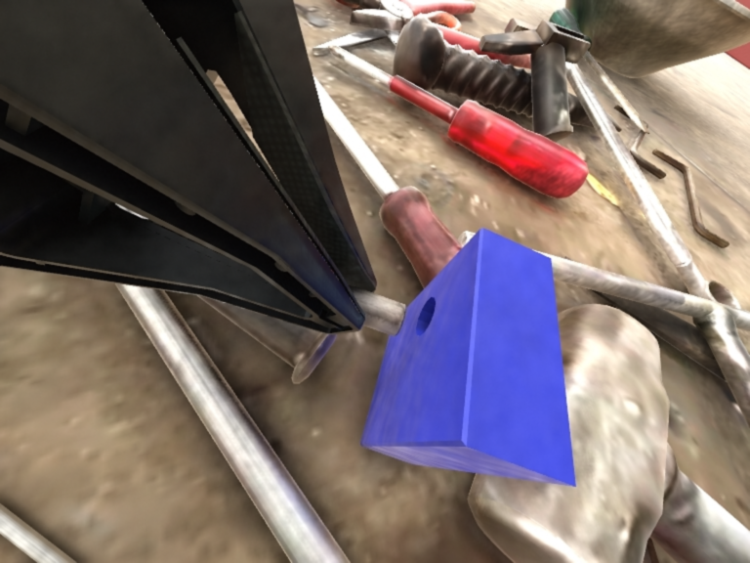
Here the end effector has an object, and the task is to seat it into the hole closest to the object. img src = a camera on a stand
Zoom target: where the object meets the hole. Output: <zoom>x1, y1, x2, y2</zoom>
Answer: <zoom>320, 270, 460, 410</zoom>
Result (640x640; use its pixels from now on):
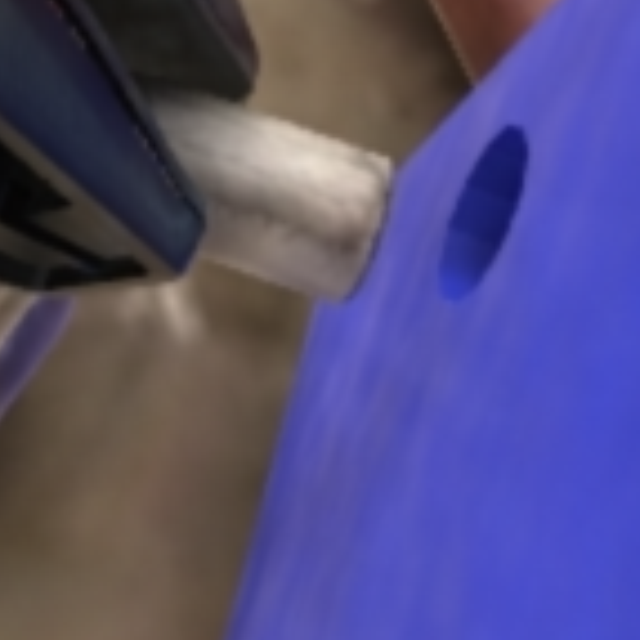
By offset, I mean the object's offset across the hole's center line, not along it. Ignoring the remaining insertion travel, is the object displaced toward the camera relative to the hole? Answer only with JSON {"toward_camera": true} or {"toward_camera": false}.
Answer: {"toward_camera": false}
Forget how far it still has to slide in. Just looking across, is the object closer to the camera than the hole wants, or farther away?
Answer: farther away
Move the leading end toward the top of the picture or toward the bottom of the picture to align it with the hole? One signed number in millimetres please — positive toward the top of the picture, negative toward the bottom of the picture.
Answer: 3.8
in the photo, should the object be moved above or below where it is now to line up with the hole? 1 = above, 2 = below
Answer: 1
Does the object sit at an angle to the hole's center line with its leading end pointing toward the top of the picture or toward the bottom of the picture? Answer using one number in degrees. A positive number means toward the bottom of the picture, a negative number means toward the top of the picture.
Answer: -2
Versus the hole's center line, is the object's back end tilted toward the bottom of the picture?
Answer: Yes
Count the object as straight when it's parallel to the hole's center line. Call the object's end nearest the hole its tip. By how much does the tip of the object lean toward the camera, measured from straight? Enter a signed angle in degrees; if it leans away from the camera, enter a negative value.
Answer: 3°
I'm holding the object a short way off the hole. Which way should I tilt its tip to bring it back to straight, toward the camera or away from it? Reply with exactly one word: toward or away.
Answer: away
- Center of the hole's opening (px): (481, 213)
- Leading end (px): (370, 233)
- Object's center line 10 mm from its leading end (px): (222, 180)
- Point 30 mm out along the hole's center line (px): (28, 27)
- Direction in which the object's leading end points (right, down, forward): [0.94, 0.34, 0.05]
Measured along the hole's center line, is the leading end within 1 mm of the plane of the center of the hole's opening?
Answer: No
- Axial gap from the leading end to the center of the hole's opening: 5.3 mm
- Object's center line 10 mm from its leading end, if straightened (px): (225, 175)
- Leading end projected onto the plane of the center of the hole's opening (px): (445, 264)
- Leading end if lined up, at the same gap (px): (403, 181)
